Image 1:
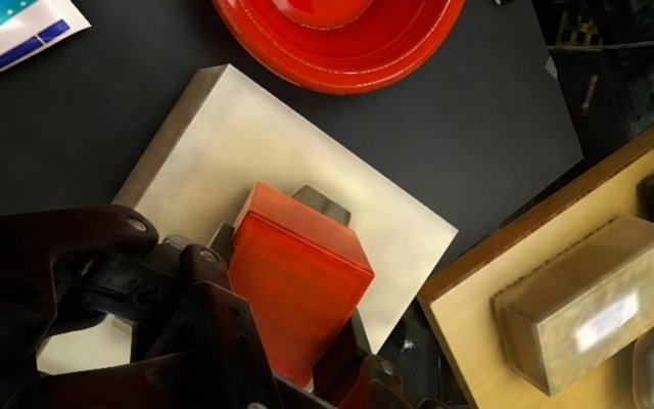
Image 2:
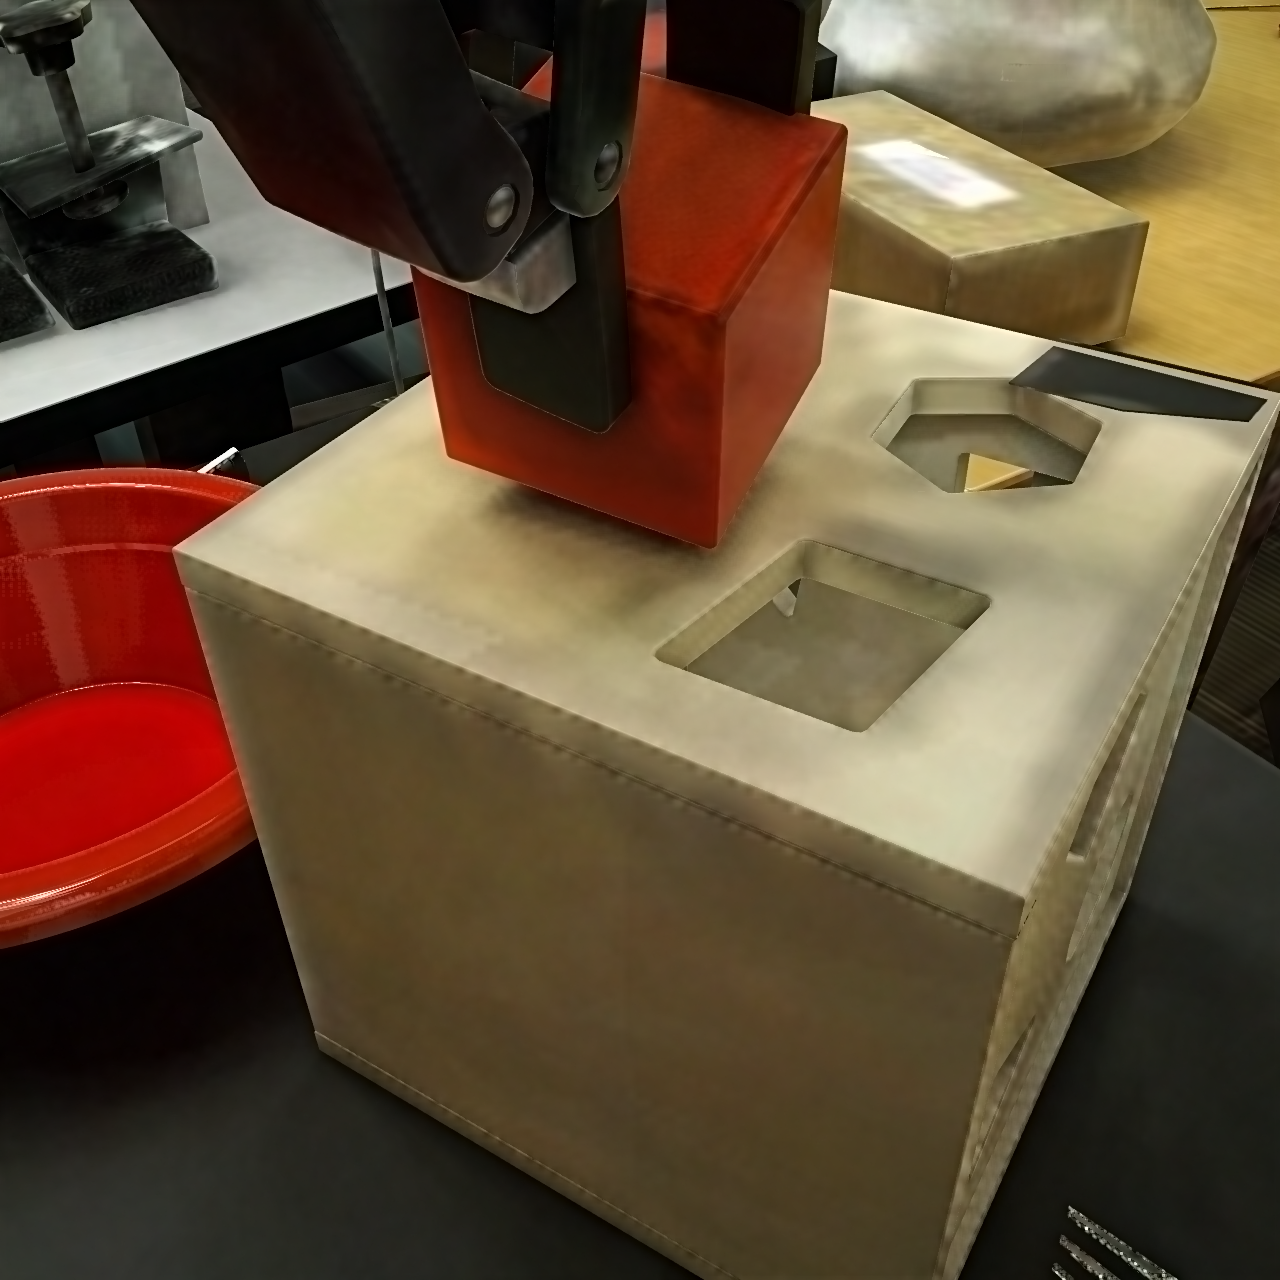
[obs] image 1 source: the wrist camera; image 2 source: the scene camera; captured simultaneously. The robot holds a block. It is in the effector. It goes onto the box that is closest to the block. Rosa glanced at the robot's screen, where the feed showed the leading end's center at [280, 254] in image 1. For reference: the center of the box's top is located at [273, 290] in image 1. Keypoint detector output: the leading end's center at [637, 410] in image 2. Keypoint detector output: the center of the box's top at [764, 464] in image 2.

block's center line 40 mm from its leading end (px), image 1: [278, 297]
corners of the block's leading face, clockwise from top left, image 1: [257, 179], [356, 231], [300, 323], [204, 278]
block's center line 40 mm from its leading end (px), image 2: [632, 207]
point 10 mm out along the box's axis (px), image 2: [766, 412]
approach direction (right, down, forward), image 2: [0.02, 0.77, 0.63]
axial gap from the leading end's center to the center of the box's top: 11 mm
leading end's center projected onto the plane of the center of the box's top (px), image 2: [639, 468]
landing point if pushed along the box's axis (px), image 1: [273, 245]
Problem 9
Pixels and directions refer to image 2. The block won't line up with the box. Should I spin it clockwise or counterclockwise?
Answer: Spin it 6° clockwise.
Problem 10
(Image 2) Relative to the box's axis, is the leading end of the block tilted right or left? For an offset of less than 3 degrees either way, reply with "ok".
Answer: ok
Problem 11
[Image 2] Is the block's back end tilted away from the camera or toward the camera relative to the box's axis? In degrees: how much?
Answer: toward, 15 degrees
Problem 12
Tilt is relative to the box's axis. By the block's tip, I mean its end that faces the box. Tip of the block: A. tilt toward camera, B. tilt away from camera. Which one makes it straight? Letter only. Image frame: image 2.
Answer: A
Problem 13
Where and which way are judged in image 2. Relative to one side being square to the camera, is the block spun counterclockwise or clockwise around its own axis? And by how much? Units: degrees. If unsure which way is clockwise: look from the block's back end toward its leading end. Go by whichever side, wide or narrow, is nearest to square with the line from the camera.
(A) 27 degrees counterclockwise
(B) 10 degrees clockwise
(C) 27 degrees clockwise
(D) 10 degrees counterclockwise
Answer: C
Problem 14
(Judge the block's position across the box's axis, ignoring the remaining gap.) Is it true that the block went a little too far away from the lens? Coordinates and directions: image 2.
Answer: No
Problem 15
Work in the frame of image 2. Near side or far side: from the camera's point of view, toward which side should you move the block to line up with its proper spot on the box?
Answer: Far side
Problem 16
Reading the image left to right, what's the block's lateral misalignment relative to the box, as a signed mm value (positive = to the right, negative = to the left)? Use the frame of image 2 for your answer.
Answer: -21 mm
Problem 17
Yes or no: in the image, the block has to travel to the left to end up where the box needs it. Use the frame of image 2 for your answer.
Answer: No
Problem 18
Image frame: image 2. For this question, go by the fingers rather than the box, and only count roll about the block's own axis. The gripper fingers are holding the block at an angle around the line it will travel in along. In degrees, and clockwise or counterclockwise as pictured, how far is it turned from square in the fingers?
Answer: 7 degrees, counterclockwise
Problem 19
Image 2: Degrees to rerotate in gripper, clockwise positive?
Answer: +7°
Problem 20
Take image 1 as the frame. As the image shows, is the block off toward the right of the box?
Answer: Yes
